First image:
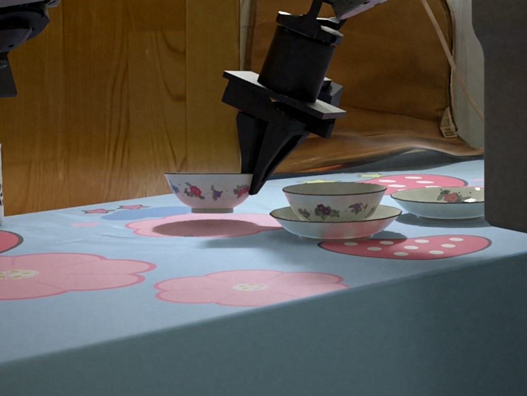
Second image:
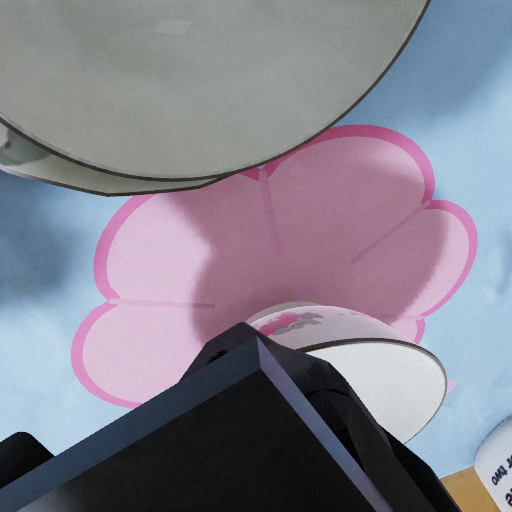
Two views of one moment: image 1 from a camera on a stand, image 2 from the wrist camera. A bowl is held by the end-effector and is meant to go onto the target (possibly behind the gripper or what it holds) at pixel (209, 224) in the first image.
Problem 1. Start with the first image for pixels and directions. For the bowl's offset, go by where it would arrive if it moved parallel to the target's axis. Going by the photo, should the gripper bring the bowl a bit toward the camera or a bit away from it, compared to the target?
A bit toward the camera, 5.2 mm.

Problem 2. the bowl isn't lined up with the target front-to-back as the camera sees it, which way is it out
back, away from the camera

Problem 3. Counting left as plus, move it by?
3.1 mm

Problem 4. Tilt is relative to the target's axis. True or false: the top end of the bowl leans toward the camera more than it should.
False

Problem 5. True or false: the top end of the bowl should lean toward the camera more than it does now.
True

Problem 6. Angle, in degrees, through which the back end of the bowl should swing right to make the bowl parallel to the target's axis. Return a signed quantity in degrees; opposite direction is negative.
-2
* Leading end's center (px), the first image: (212, 212)
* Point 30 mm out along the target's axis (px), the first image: (208, 192)
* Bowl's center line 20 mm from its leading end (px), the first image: (212, 191)
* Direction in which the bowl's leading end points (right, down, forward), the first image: [0.00, 1.00, 0.03]
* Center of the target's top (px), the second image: (288, 310)
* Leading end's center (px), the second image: (284, 338)
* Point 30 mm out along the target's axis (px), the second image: (319, 371)
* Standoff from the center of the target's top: 10.3 mm
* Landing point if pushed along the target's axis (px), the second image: (274, 318)
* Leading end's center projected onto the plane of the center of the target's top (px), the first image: (212, 223)

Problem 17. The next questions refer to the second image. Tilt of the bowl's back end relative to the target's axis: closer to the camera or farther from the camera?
Farther

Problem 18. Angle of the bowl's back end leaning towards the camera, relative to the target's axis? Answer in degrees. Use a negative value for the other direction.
-2

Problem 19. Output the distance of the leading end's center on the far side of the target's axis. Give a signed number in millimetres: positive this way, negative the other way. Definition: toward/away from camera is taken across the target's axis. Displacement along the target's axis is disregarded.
0.5

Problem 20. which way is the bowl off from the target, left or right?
left

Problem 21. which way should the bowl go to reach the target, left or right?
right
